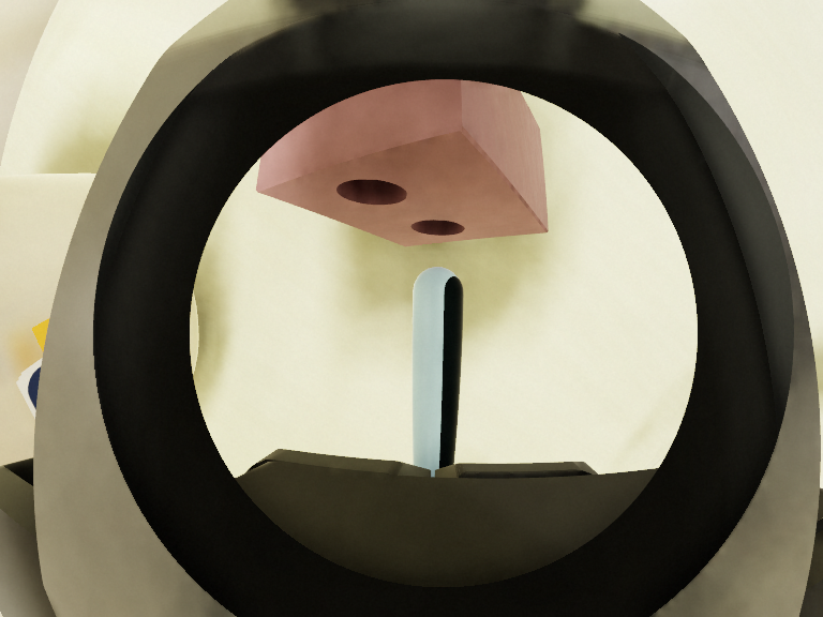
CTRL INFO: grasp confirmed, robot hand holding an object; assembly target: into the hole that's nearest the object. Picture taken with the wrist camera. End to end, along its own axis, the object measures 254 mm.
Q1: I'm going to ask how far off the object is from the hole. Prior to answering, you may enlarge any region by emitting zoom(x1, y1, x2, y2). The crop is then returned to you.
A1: zoom(170, 90, 560, 480)
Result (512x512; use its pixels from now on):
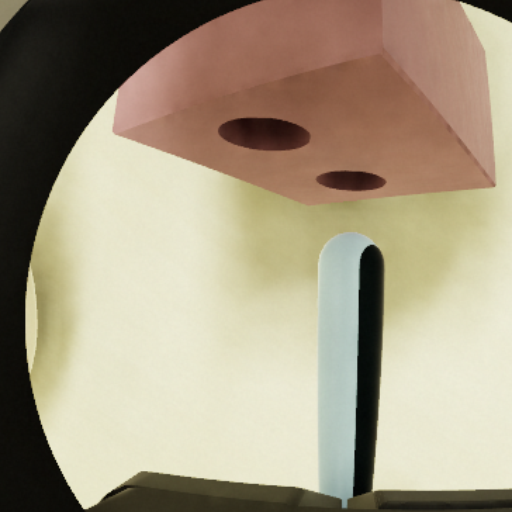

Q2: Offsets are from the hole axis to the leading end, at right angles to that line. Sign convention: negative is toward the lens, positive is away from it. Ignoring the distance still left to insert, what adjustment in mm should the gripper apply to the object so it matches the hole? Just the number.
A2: 10.5

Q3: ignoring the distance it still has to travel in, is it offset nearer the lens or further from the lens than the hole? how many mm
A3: nearer the lens, 10.5 mm

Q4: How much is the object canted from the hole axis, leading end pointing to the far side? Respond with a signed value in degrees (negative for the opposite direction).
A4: 4.6

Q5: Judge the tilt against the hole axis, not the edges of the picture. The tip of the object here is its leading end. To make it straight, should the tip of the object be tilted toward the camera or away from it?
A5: The tip should be tilted 4.6° toward the camera.

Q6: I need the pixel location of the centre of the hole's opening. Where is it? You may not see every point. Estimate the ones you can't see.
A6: (351, 181)

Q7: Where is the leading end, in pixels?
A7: (352, 233)

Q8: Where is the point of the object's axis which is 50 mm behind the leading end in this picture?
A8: (342, 472)

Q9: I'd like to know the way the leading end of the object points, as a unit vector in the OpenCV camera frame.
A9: [0.04, -0.99, 0.15]

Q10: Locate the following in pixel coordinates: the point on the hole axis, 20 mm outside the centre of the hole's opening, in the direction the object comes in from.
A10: (350, 265)

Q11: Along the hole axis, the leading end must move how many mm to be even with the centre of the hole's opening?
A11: 14.5 mm

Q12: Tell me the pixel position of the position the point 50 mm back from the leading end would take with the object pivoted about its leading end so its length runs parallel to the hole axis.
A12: (346, 468)

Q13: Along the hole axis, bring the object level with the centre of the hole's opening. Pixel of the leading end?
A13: (352, 168)
